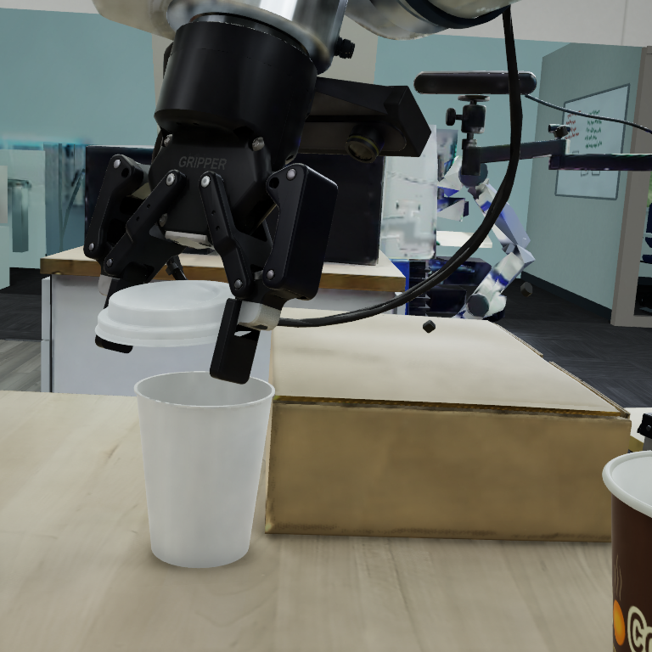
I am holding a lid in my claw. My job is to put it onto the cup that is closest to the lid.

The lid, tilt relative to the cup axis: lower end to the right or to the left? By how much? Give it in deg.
Right, 5°
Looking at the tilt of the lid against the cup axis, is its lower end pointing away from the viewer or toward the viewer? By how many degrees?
Away, 5°
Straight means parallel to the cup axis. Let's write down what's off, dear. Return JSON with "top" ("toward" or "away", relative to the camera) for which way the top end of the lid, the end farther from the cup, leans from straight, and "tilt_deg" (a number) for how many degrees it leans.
{"top": "toward", "tilt_deg": 5}
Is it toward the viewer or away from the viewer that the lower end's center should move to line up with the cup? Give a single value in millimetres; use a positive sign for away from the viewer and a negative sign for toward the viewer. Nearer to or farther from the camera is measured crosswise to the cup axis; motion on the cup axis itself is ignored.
24
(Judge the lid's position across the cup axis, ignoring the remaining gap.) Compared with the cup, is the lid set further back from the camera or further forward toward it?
Further forward
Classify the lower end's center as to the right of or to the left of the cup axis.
Left
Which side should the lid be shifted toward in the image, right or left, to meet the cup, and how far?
Right, 14 mm
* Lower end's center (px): (179, 323)
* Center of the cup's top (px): (205, 387)
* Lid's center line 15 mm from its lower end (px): (177, 294)
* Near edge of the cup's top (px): (205, 406)
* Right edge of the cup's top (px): (275, 388)
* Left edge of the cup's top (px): (133, 386)
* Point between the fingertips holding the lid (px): (161, 383)
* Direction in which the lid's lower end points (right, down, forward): [0.01, 0.96, 0.26]
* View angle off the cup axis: 76°
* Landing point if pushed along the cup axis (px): (177, 398)
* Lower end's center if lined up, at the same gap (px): (207, 316)
